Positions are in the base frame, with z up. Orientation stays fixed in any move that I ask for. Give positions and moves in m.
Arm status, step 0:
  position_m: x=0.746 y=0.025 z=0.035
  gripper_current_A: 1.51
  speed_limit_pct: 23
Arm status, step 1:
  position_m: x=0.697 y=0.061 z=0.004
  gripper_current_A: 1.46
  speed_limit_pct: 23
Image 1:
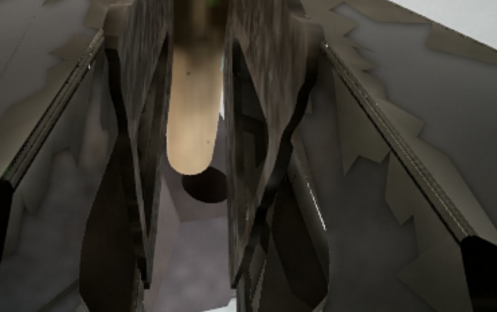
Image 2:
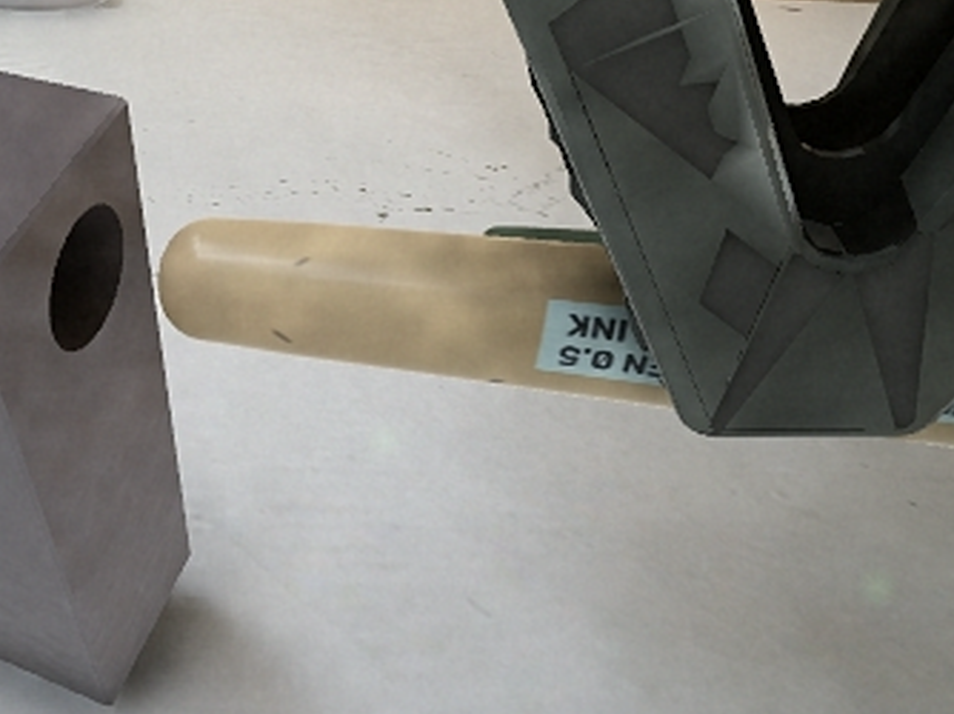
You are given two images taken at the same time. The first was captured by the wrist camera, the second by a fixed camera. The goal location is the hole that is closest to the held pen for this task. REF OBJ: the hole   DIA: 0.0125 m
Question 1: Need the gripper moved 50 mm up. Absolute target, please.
x=0.697 y=0.061 z=0.054
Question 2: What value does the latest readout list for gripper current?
1.46 A
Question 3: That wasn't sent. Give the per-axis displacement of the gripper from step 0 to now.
x=-0.049 y=0.036 z=-0.031
